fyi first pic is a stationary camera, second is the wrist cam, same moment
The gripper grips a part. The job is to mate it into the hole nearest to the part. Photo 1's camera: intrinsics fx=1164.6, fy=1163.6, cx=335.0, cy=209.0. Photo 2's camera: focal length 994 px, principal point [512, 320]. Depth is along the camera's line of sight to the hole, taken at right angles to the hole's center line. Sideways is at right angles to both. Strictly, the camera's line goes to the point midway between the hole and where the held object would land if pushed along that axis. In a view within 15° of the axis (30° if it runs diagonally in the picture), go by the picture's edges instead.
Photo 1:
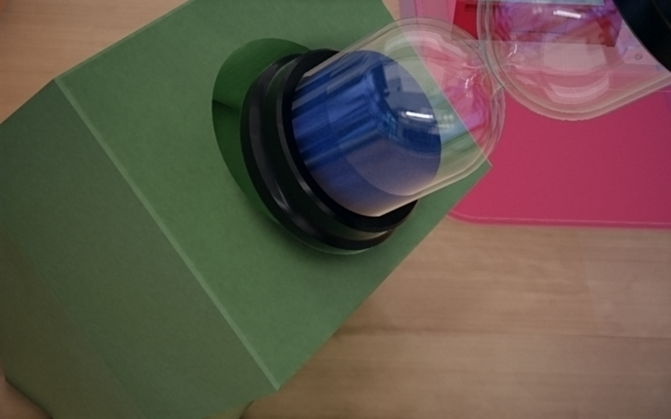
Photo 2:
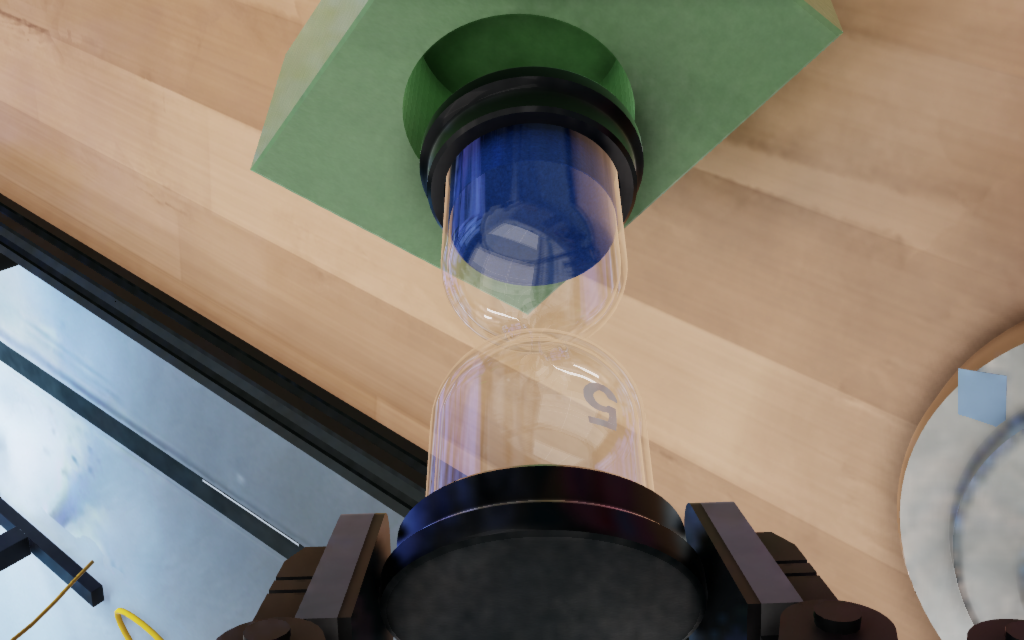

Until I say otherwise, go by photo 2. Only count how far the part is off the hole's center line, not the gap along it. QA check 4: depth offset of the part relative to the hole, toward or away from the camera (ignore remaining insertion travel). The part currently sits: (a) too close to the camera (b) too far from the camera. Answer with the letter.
b

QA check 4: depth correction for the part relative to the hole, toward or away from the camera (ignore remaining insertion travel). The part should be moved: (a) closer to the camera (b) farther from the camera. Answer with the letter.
a

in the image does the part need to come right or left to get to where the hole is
left

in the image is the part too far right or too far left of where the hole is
too far right
